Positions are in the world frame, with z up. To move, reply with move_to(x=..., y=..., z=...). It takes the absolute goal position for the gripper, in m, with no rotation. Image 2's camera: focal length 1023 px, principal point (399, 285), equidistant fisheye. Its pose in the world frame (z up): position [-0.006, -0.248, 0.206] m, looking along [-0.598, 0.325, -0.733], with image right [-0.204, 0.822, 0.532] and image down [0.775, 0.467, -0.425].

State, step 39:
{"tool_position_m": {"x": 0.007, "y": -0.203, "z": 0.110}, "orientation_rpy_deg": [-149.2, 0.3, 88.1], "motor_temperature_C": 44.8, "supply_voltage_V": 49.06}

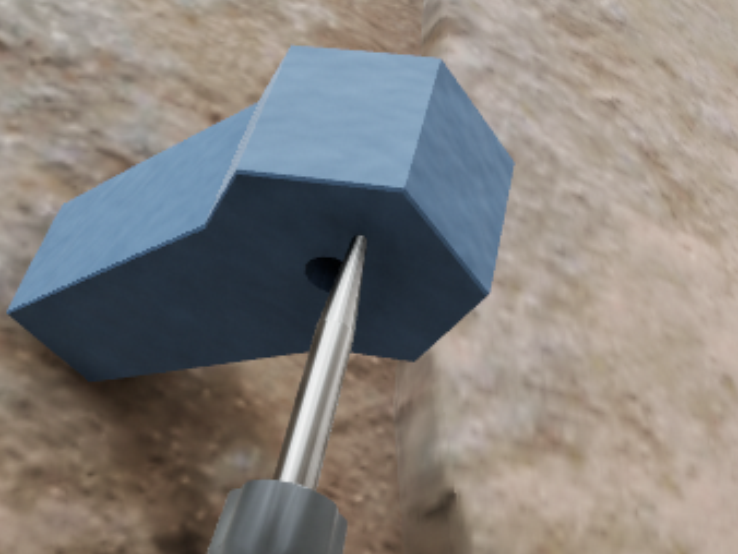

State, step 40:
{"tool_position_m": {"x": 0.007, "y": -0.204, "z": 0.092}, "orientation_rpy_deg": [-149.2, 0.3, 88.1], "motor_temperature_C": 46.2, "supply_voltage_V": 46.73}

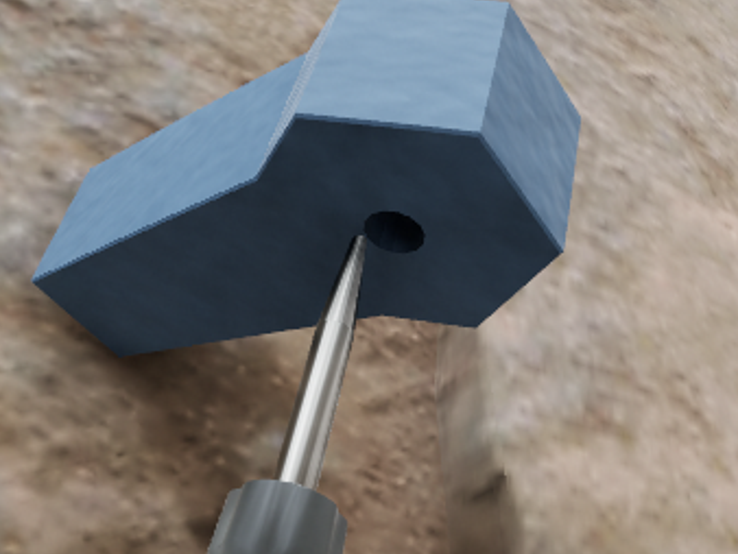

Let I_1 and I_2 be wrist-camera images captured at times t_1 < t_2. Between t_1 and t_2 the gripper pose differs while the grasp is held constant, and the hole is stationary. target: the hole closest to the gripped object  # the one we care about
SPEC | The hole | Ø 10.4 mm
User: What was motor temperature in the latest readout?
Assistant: 46.2 C

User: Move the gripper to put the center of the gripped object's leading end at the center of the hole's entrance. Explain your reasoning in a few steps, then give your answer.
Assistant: Now at {"x": 0.007, "y": -0.204, "z": 0.092}
Move by {"x": -0.001, "y": 0.004, "z": 0.004}
x: 0.007 - 0.001 = 0.006
y: -0.204 + 0.004 = -0.200
z: 0.092 + 0.004 = 0.096
Answer: move_to(x=0.006, y=-0.200, z=0.096)

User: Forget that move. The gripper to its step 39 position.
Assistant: move_to(x=0.007, y=-0.203, z=0.110)
